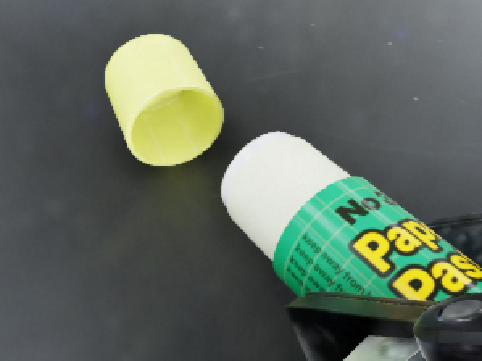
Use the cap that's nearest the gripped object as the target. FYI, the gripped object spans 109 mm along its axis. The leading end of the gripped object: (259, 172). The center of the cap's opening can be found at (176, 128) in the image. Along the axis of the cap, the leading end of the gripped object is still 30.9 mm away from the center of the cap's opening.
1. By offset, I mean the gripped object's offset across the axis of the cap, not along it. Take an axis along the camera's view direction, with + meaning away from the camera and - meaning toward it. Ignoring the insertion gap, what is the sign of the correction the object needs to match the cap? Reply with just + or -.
+
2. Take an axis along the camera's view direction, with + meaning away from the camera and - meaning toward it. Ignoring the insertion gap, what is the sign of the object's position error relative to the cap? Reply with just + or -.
-
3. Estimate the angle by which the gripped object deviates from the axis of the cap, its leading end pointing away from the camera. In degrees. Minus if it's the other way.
0
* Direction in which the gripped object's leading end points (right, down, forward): [-0.56, -0.55, 0.62]
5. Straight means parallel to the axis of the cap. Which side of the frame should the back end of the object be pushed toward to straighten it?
Left
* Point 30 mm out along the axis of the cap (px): (212, 200)
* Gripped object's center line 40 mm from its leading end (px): (373, 274)
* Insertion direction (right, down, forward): [-0.37, -0.68, 0.63]
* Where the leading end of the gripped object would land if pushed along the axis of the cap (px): (216, 100)
